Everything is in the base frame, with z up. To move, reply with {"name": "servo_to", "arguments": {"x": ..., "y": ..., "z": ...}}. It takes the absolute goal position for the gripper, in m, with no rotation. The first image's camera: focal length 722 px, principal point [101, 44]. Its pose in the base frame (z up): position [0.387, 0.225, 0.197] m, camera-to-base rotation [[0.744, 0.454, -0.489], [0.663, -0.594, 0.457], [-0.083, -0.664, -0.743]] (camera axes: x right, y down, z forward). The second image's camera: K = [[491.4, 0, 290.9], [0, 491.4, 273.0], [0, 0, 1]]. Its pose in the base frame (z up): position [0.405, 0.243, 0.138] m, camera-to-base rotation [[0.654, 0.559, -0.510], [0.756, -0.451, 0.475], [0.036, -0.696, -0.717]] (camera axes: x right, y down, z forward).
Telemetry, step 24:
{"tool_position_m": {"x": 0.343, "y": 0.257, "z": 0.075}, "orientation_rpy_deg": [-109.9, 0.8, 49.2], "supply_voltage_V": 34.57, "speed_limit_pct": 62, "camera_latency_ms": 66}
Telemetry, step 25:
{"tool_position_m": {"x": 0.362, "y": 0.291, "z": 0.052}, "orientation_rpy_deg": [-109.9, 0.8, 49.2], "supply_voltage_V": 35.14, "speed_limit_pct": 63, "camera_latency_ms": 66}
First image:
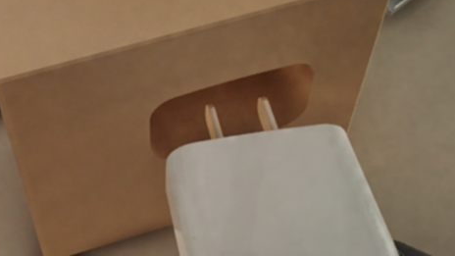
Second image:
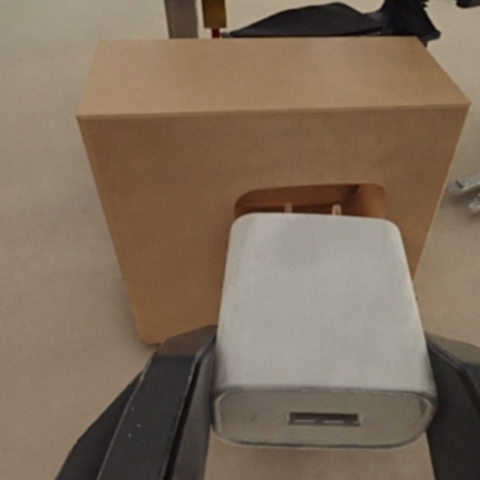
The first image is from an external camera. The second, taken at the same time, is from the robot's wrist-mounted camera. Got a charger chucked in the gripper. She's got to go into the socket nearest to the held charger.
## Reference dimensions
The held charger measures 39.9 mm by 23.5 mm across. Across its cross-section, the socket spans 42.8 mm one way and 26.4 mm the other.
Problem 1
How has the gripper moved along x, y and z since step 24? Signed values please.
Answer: {"x": 0.019, "y": 0.034, "z": -0.023}

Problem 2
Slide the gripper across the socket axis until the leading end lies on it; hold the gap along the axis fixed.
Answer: {"name": "servo_to", "arguments": {"x": 0.362, "y": 0.292, "z": 0.045}}
